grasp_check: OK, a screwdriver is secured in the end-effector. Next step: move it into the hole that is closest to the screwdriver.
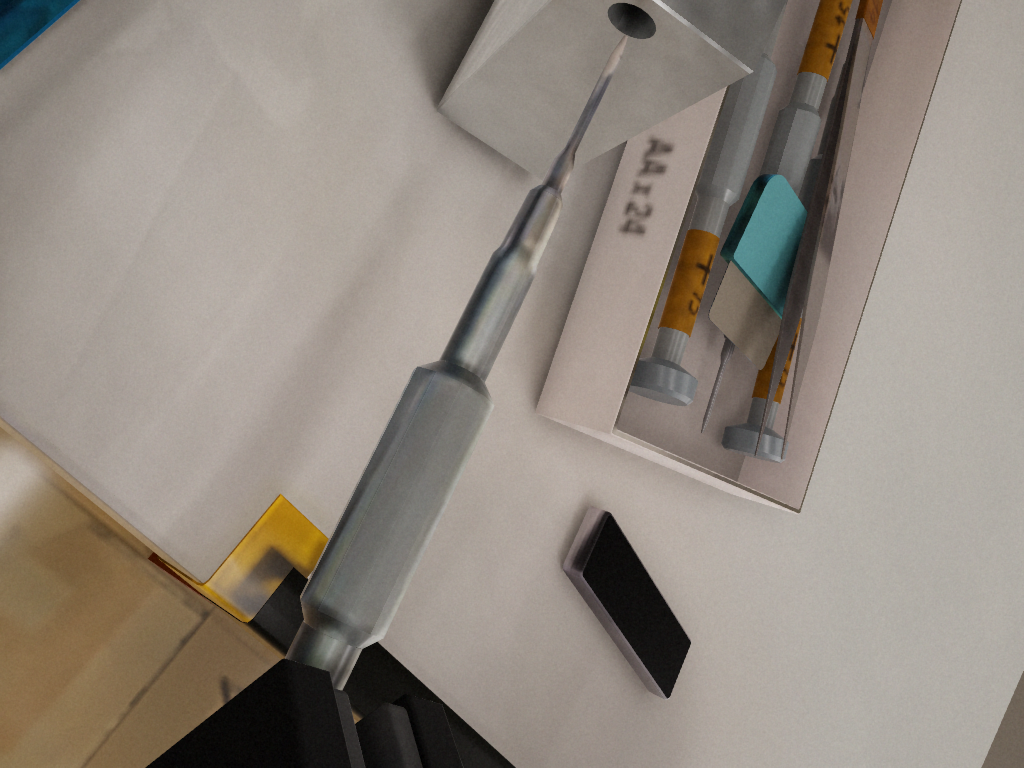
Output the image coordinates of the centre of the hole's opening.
(631, 21)
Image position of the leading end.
(625, 36)
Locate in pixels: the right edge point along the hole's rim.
(655, 33)
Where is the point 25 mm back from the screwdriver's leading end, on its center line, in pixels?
(550, 190)
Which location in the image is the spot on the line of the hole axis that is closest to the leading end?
(627, 29)
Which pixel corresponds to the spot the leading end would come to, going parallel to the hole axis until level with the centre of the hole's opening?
(629, 28)
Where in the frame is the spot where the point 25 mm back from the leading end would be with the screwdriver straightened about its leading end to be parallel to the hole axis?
(549, 189)
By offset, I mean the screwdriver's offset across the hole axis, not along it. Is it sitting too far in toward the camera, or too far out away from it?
Too far out away from it
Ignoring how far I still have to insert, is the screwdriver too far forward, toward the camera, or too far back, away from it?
It's too far back.
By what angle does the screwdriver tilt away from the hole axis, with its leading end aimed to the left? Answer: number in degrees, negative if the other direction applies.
0.3
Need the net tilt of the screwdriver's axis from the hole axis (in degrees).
0.3
